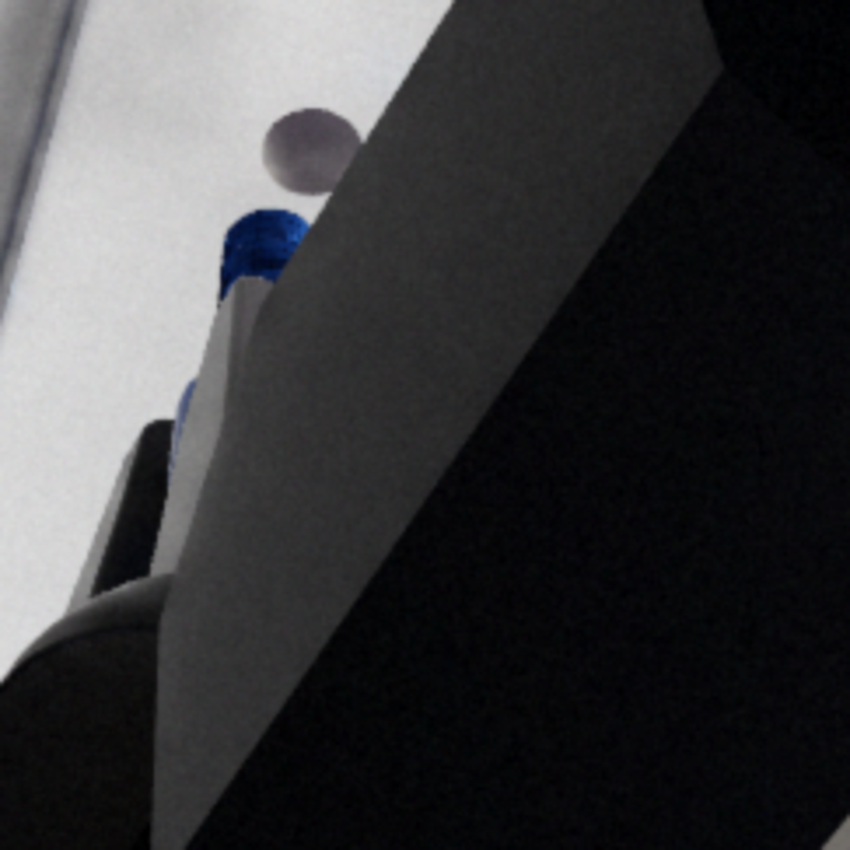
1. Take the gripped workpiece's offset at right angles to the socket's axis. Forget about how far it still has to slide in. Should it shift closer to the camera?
No
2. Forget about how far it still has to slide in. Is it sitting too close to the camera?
Yes
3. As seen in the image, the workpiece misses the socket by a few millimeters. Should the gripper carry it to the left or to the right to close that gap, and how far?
To the right, 4 mm
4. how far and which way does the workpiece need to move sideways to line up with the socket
4 mm right
